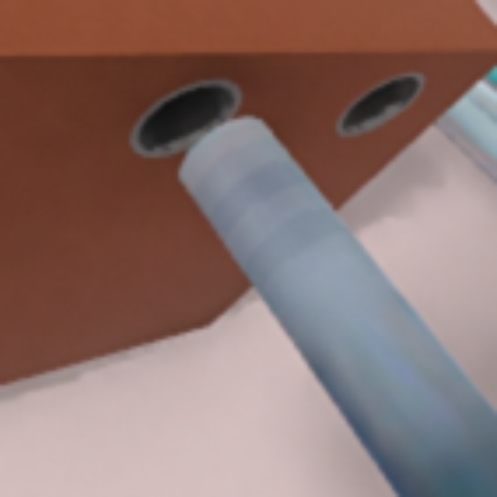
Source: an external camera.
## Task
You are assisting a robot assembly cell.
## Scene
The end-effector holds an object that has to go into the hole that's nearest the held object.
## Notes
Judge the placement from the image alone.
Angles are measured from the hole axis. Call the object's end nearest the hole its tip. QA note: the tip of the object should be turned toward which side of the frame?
Right

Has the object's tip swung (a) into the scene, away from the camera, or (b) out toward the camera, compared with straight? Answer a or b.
a

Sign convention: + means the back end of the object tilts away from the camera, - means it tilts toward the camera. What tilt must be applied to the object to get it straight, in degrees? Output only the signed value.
+4

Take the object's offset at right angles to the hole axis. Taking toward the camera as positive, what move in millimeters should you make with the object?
-1.7 mm

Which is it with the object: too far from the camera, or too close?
Too close to the camera, 1.7 mm.

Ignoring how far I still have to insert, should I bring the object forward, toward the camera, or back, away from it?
I should bring it back.

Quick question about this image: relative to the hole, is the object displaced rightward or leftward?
It's displaced rightward.

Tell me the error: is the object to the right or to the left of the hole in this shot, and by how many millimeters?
To the right, 1.7 millimeters
